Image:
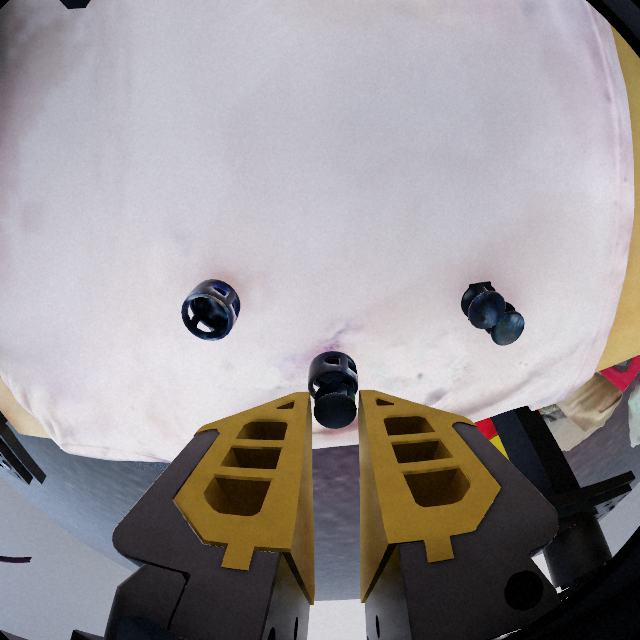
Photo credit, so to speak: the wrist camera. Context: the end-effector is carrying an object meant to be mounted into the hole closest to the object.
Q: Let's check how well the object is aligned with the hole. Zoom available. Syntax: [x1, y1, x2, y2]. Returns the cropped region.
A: [290, 340, 390, 440]
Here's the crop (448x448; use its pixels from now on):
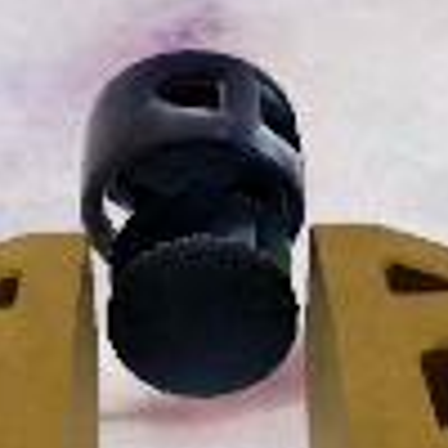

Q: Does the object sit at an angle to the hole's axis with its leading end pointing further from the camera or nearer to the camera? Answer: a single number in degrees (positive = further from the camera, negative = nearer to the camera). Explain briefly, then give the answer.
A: Leading end at (200, 264)
10 mm back along its center line: (203, 349)
If it were straight, that would be at (202, 370)
The difference has a component of 18.8 px nearer to the camera
At about 9.69 px/mm, that's 18.8 / 9.69 = 1.9 mm
Its tail end leans asin(1.9 / 10) = 11° that way, so its leading end points further from the camera
Final answer: 11

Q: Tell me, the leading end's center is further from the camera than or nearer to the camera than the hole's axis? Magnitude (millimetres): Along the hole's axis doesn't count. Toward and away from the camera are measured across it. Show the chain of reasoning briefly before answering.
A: Leading end at (200, 264), hole at (193, 220)
Gap along the axis ≈ 1.9 mm
Pushed straight in, it lands at (200, 246)
Its miss has a component of 25.6 px further from the camera
Scale that way ≈ 9.87 px/mm
Offset = 25.6 / 9.87 = 2.6 mm
Final answer: further, 2.6 mm

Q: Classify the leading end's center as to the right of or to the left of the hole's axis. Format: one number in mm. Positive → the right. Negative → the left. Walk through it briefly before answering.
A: Leading end at (200, 264), hole at (193, 220)
Gap along the axis ≈ 1.9 mm
Pushed straight in, it lands at (200, 246)
Its miss has a component of 6.1 px to the right
Scale that way ≈ 13.93 px/mm
Offset = 6.1 / 13.93 = 0.4 mm
Final answer: 0.4

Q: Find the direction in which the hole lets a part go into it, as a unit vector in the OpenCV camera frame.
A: [0.02, -0.51, 0.86]

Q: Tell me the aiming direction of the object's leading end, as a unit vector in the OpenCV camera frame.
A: [0.02, -0.34, 0.94]

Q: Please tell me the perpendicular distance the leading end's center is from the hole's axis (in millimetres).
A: 2.6 mm
